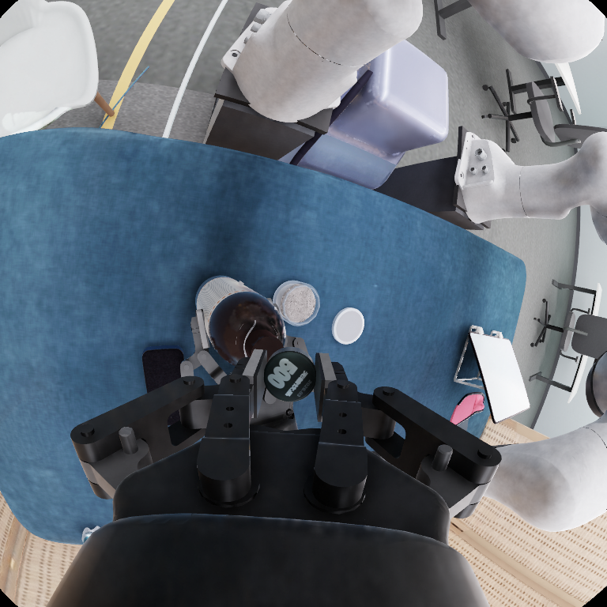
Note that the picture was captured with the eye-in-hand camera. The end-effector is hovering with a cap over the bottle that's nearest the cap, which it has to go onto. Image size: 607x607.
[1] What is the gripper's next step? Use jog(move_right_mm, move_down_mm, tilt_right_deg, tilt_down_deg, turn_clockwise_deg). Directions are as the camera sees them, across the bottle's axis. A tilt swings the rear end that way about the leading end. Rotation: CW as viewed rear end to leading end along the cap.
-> jog(-0.5, 2.8, 24, 13, 0)
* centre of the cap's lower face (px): (290, 370)
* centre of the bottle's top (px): (267, 352)
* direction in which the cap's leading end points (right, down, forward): [-0.03, 0.00, 1.00]
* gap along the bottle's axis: 37.4 mm
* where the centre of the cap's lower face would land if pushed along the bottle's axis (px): (268, 349)
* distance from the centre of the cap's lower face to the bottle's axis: 2.8 mm
